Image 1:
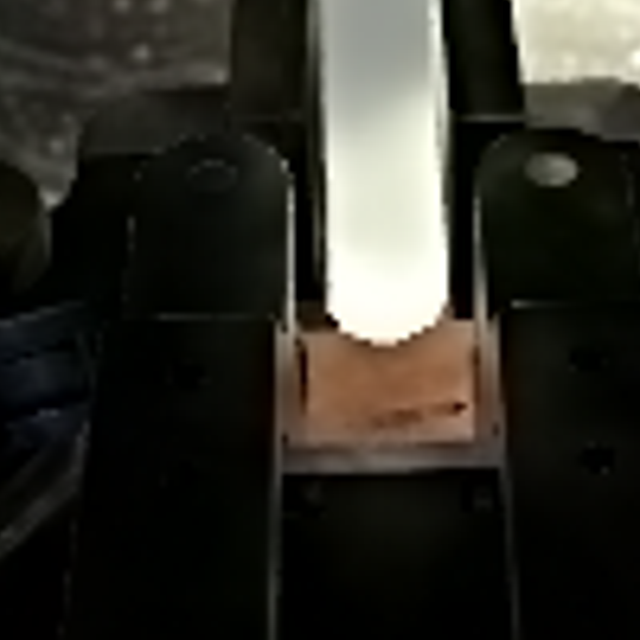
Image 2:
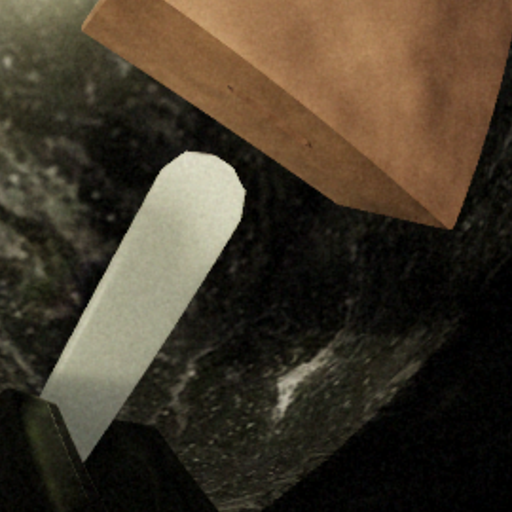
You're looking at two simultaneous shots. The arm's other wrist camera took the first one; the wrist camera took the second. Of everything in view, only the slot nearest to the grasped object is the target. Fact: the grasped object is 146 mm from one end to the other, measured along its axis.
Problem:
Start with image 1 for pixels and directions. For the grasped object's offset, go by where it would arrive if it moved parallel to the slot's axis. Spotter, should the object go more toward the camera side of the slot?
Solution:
Yes

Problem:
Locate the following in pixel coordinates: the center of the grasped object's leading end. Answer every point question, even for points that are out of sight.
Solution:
(393, 335)

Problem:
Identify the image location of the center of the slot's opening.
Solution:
(405, 417)

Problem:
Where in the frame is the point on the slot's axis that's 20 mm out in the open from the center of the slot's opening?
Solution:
(395, 288)

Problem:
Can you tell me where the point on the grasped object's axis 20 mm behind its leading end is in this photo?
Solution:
(382, 201)

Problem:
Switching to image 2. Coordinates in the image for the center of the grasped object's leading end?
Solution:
(221, 160)

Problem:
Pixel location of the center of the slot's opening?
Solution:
(273, 118)

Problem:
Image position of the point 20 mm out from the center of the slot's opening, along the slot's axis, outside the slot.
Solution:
(192, 271)

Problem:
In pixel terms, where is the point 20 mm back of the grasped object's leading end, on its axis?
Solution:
(145, 298)

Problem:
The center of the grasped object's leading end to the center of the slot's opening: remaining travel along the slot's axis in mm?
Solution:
6.4 mm

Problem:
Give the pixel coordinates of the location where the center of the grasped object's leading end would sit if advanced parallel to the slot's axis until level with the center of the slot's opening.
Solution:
(244, 118)

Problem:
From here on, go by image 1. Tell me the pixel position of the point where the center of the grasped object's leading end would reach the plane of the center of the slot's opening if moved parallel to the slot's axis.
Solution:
(396, 375)

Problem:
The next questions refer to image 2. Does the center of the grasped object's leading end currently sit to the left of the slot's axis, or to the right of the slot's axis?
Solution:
left

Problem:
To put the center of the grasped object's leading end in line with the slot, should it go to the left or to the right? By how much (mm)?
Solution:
3.2 mm right
